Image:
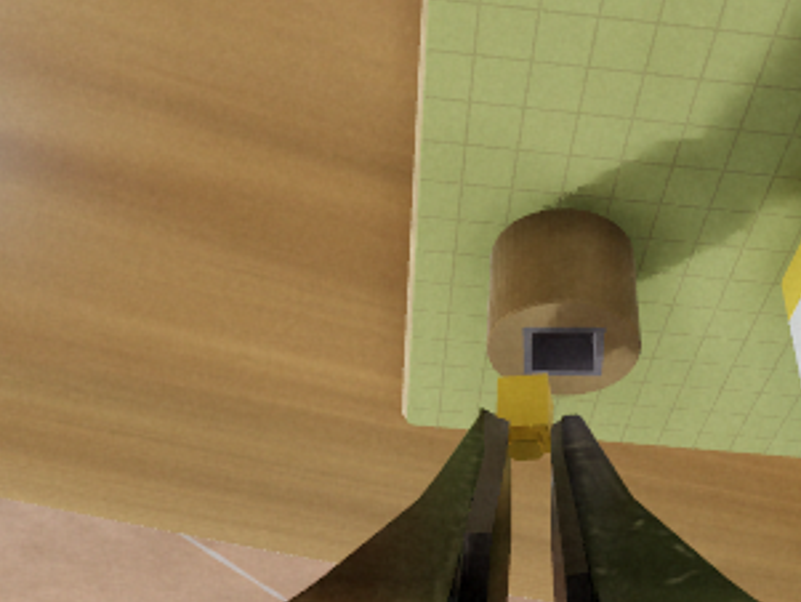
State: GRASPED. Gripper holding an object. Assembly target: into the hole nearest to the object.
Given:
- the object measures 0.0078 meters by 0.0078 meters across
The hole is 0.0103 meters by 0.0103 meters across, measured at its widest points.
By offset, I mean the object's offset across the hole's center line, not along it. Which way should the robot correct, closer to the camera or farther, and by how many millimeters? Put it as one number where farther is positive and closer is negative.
-2.0 mm
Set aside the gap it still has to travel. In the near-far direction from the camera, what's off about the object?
It's too far from the camera.
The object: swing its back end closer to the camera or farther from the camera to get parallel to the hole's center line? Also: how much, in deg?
farther, 1°
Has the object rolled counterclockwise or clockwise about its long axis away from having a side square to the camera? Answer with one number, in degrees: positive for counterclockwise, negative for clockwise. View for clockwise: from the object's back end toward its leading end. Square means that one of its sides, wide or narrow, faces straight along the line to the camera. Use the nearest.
8
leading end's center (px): (525, 390)
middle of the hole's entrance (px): (563, 352)
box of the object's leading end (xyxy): [497, 373, 552, 406]
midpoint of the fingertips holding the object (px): (526, 408)
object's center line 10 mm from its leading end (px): (525, 443)
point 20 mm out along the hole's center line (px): (564, 459)
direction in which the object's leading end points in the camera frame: [0.02, -0.76, 0.65]
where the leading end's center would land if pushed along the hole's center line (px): (526, 359)
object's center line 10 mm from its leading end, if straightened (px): (524, 444)
